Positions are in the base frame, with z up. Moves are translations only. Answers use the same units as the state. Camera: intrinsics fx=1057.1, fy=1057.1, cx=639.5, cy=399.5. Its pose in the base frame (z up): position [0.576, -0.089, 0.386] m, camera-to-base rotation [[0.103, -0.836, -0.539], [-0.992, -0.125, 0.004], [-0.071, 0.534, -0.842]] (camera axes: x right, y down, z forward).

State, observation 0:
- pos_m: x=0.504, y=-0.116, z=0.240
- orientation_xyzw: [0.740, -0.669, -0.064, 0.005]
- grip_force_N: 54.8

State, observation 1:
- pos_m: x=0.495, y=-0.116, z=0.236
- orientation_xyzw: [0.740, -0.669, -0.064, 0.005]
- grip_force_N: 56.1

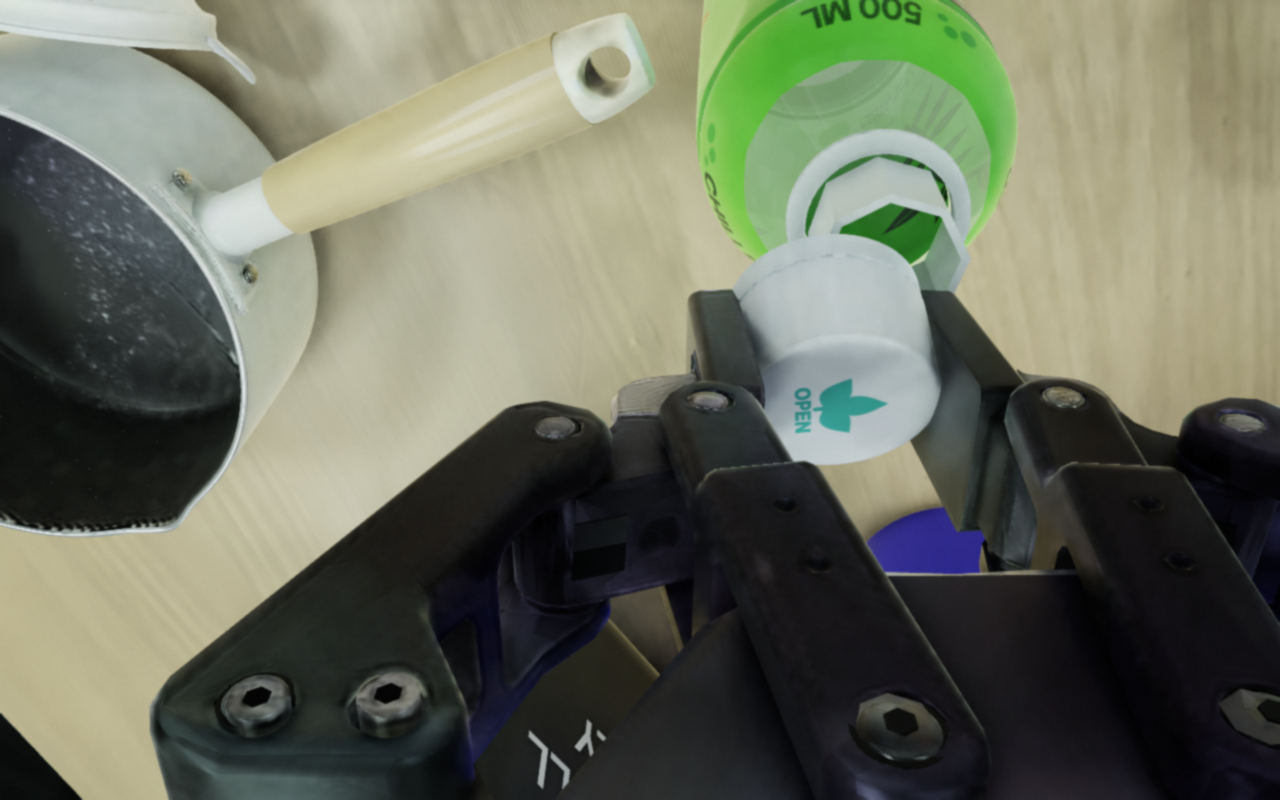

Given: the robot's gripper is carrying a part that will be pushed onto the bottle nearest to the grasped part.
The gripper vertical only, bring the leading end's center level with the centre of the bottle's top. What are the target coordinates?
x=0.495, y=-0.116, z=0.227

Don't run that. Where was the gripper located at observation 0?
x=0.504, y=-0.116, z=0.240

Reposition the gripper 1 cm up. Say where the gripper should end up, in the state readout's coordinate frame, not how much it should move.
x=0.495, y=-0.116, z=0.246
